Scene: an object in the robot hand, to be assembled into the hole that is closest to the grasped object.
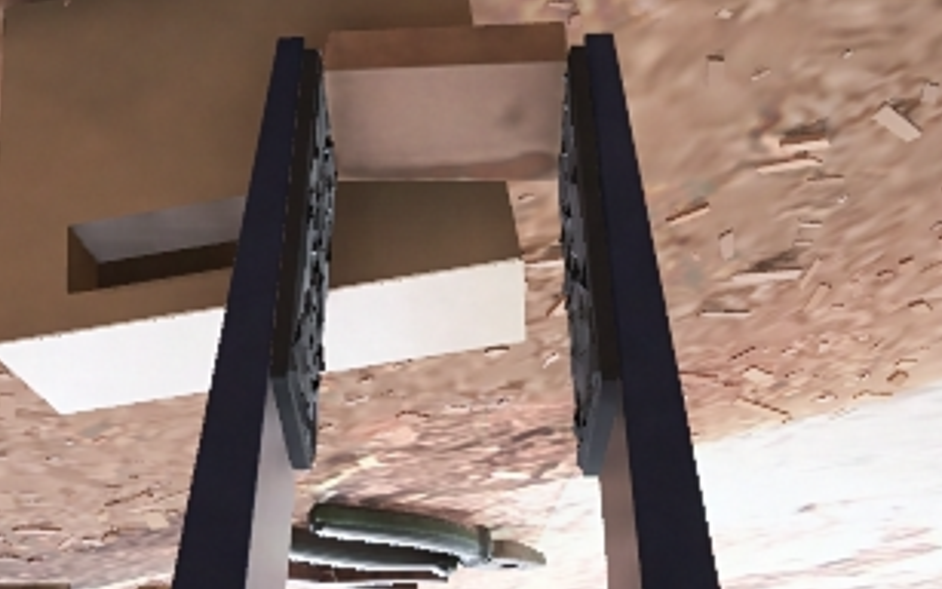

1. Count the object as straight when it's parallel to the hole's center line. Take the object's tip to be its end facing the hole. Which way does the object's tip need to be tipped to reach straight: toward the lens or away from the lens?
Away from the lens, by 12°.
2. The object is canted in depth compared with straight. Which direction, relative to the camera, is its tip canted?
Toward the camera
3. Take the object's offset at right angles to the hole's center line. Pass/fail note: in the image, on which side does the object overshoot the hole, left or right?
Right
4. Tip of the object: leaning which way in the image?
Left
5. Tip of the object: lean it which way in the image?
Right
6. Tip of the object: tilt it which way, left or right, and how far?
4° to the right
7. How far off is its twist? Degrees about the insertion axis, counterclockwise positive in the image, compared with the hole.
-10
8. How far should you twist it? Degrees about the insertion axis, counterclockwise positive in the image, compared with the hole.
+10
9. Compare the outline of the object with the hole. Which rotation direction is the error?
Clockwise
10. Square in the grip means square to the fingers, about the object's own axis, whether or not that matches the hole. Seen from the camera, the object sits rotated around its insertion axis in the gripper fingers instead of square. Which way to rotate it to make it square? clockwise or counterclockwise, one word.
counterclockwise
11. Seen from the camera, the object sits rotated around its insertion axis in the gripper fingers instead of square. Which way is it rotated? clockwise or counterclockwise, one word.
clockwise
